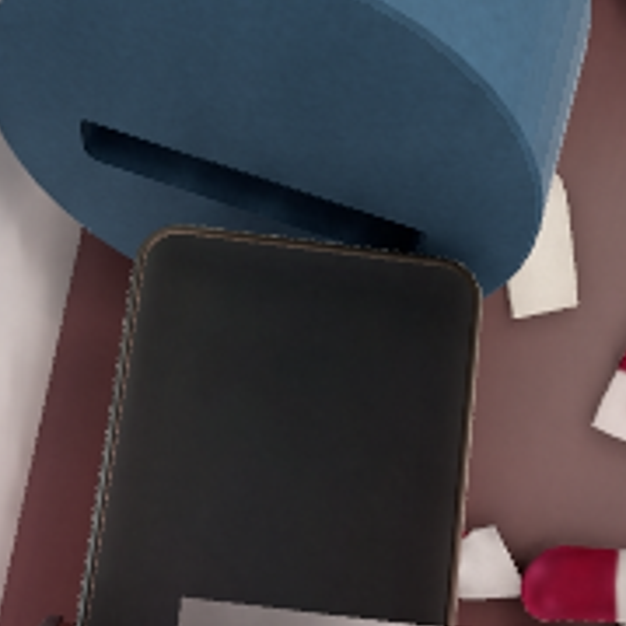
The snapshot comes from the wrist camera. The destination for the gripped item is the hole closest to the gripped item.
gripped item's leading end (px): (310, 249)
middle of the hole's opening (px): (251, 194)
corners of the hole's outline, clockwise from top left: (78, 117), (430, 233), (409, 264), (85, 157)
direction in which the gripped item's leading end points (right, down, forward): [0.13, -0.98, 0.16]
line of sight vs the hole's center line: 59 degrees
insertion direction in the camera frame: [0.30, -0.94, 0.19]
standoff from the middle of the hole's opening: 6.5 mm
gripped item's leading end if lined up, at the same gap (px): (243, 219)
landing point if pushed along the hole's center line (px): (318, 225)
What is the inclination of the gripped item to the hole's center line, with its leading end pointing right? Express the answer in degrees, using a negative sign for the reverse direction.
-10
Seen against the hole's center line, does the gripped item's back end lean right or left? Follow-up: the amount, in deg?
right, 10 degrees
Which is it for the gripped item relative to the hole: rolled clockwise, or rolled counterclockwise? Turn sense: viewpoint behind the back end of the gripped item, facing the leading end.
counterclockwise
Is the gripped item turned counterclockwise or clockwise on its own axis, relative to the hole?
counterclockwise
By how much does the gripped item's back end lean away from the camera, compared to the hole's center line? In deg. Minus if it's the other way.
+1
